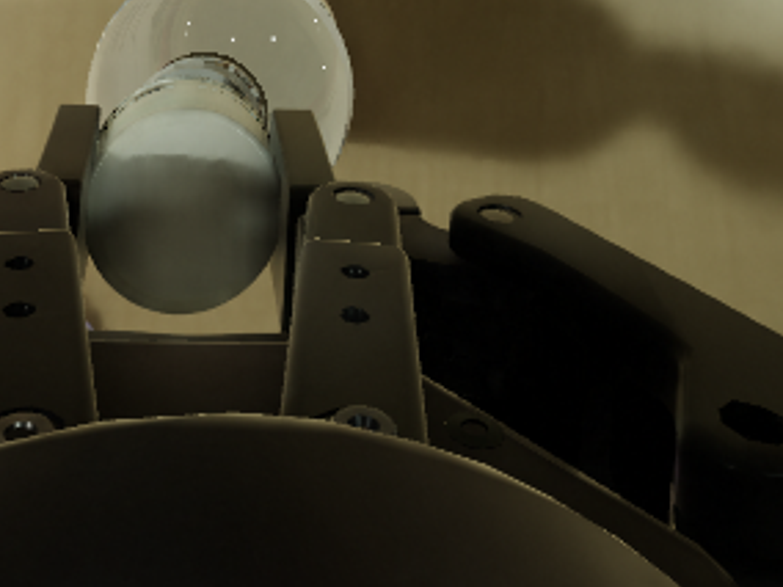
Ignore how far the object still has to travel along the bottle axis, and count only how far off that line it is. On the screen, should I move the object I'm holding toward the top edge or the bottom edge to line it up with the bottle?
top
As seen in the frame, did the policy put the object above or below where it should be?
Below
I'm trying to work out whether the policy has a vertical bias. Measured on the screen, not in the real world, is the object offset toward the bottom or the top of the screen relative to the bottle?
Bottom
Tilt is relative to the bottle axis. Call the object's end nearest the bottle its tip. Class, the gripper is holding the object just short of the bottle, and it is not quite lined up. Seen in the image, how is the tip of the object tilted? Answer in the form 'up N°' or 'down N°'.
up 4°
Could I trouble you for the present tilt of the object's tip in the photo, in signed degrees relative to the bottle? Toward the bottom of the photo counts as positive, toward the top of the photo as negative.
-4°
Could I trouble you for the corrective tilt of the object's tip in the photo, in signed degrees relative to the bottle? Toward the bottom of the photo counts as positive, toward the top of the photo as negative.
+4°
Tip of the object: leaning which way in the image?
Left
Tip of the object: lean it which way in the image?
Right
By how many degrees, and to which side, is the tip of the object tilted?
7° to the left
